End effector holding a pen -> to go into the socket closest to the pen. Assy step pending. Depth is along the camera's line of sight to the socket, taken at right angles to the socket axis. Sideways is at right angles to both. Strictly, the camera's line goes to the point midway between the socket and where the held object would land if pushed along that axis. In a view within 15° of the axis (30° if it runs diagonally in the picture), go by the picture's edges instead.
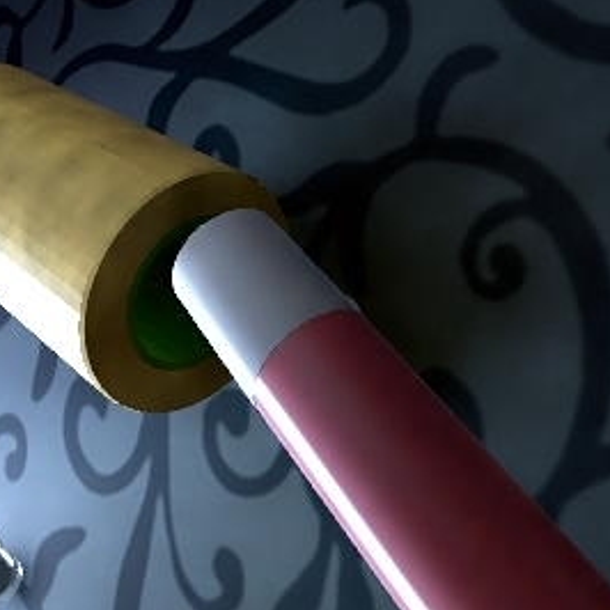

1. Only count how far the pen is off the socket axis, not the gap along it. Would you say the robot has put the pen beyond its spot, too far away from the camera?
No
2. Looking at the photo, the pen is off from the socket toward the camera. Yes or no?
Yes
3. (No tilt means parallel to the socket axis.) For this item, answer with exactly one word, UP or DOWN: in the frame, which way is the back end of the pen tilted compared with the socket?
DOWN
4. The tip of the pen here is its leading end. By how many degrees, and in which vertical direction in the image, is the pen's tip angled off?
15° up
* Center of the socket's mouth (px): (196, 293)
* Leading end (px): (221, 253)
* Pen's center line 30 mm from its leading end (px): (422, 498)
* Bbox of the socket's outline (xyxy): [134, 225, 252, 362]
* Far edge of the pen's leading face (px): (255, 274)
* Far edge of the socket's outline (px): (239, 318)
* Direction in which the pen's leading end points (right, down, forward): [-0.51, -0.45, 0.73]
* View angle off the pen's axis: 48°
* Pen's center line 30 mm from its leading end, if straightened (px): (478, 401)
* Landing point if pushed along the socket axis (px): (159, 217)
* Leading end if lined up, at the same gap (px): (257, 333)
